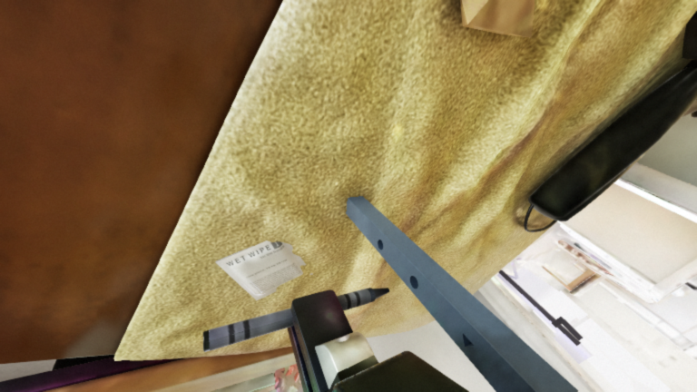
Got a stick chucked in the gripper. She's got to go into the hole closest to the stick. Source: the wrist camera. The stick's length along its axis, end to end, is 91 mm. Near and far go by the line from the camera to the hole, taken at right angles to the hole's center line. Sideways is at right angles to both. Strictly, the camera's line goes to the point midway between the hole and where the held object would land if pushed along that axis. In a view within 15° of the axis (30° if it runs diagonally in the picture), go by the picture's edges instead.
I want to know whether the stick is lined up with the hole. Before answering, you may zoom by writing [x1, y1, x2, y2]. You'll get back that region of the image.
[340, 240, 450, 350]
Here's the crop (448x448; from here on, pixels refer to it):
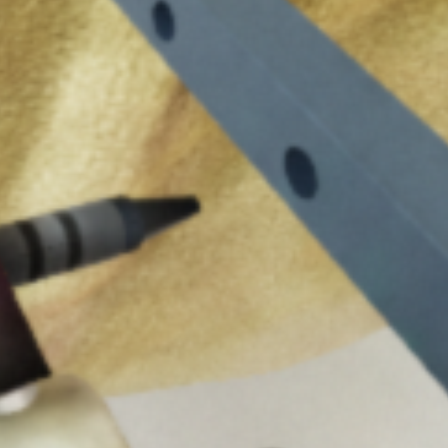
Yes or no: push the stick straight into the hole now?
No. Swing the stick's back end 8.0° away from the viewer, pivoting on its leading end. Then guide it straight in.
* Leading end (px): (197, 203)
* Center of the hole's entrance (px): (300, 173)
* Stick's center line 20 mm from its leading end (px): (77, 237)
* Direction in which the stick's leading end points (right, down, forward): [0.86, -0.03, 0.50]
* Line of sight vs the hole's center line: 56.4°
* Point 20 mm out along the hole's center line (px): (184, 206)
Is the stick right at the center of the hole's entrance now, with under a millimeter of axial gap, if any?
No
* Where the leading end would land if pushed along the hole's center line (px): (300, 173)
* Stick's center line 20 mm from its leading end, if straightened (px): (69, 241)
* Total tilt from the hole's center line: 8.0°
